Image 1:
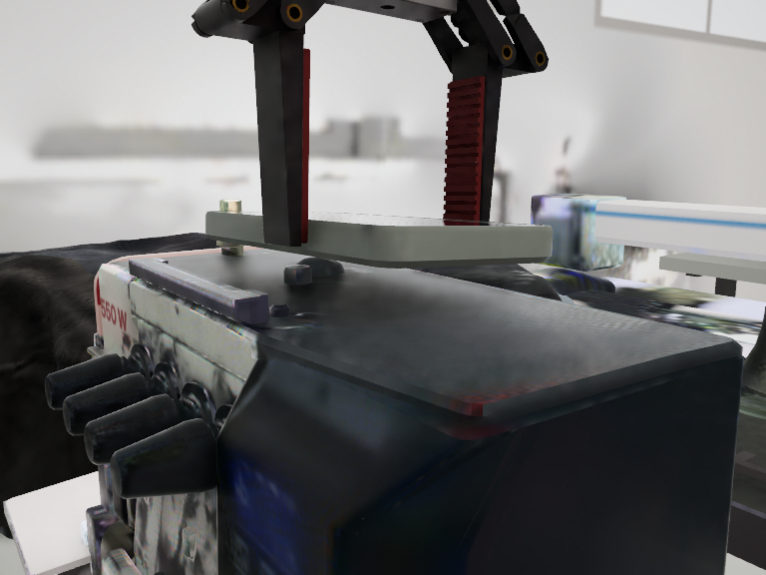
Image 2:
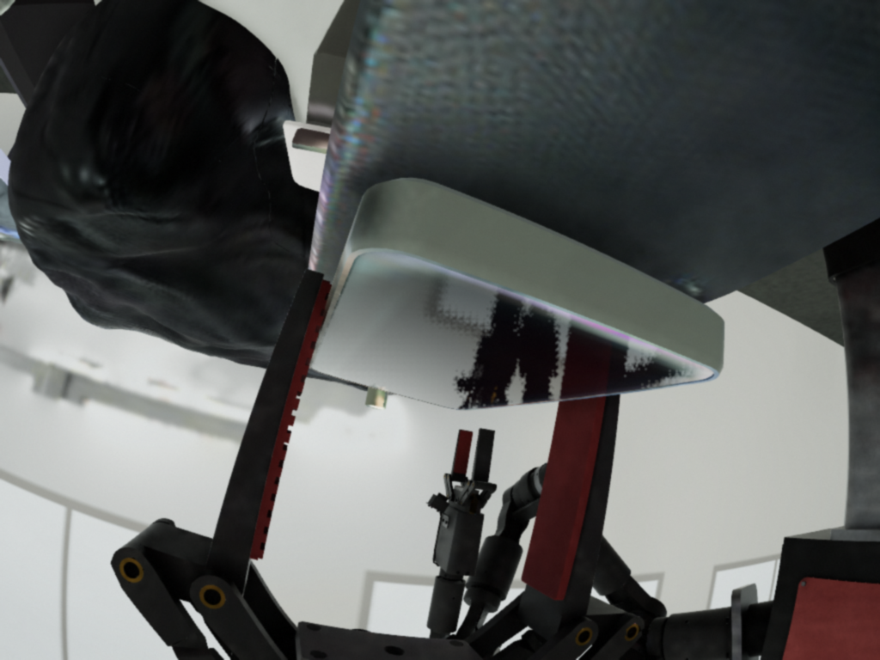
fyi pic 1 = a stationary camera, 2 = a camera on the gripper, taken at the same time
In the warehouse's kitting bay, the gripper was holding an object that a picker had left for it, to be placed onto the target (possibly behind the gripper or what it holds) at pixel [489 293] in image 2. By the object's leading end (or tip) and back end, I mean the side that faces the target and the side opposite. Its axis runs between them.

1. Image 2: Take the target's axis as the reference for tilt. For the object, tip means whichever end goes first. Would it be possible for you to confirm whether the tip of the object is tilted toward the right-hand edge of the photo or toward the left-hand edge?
It is tilted toward the right-hand edge.

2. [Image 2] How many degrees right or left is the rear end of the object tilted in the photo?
4° left.

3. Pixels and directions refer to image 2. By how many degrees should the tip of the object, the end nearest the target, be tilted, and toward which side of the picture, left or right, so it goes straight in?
4° to the left

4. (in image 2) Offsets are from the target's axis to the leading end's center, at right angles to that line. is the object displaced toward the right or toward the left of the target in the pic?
toward the left
